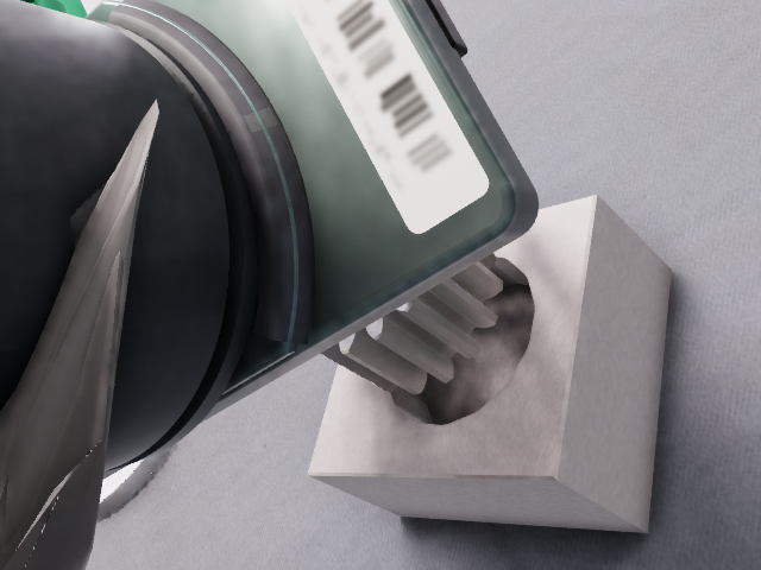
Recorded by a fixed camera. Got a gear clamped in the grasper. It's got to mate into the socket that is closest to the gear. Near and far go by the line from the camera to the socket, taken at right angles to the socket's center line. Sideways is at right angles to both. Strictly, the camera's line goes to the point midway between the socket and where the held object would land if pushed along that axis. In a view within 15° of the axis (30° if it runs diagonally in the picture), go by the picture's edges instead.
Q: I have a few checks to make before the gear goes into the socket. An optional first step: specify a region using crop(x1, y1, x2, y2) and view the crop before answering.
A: crop(330, 80, 720, 470)
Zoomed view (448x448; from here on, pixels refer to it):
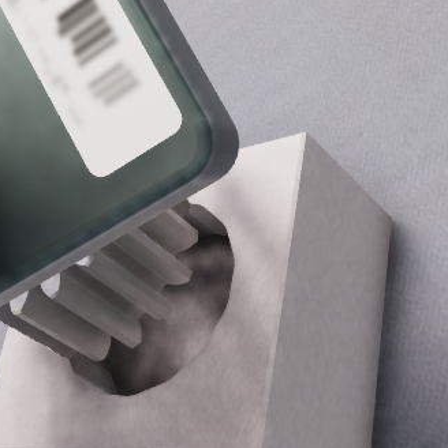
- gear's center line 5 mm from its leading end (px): (96, 256)
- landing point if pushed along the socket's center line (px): (127, 277)
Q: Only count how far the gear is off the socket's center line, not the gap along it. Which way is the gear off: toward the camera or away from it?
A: Away from the camera, 7.4 mm.
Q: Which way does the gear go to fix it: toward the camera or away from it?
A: Toward the camera, 7.4 mm.
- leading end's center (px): (110, 266)
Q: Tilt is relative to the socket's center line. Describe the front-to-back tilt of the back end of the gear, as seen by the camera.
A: Leaning toward the camera
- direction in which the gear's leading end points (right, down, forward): [0.63, 0.44, 0.65]
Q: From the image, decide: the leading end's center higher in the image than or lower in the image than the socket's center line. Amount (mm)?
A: higher, 1.1 mm
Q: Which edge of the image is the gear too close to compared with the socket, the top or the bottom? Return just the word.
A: top
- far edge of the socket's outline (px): (89, 257)
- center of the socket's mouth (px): (143, 294)
